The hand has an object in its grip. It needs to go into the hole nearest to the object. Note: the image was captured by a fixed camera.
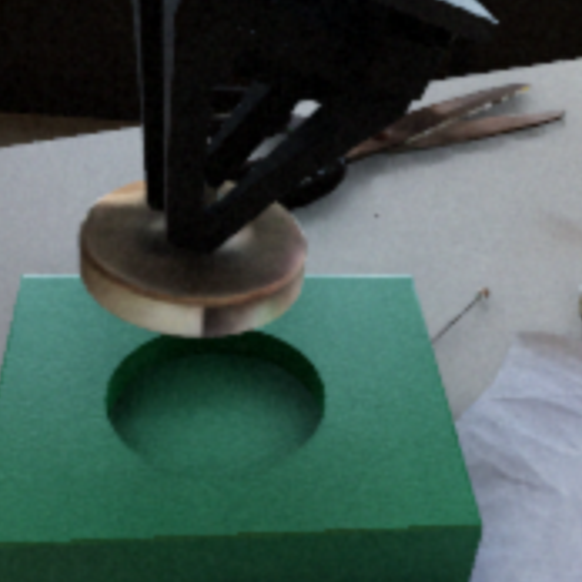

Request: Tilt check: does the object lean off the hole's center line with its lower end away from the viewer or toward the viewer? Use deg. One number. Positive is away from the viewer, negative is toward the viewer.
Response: 0
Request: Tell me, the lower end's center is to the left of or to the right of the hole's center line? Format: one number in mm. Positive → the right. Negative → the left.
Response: -7.5
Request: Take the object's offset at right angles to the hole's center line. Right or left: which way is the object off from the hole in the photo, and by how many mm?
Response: Left, 7.5 mm
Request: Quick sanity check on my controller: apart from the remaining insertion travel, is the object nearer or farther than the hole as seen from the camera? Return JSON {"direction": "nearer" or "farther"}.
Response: {"direction": "farther"}
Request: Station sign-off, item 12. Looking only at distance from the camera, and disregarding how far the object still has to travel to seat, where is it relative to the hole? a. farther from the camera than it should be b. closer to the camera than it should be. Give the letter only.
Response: a
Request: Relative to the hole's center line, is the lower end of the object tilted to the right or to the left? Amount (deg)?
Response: left, 4°
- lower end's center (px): (193, 269)
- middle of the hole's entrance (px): (217, 394)
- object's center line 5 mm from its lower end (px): (194, 256)
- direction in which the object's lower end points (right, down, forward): [-0.15, 0.78, 0.61]
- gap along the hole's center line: 37.0 mm
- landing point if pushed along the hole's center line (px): (194, 358)
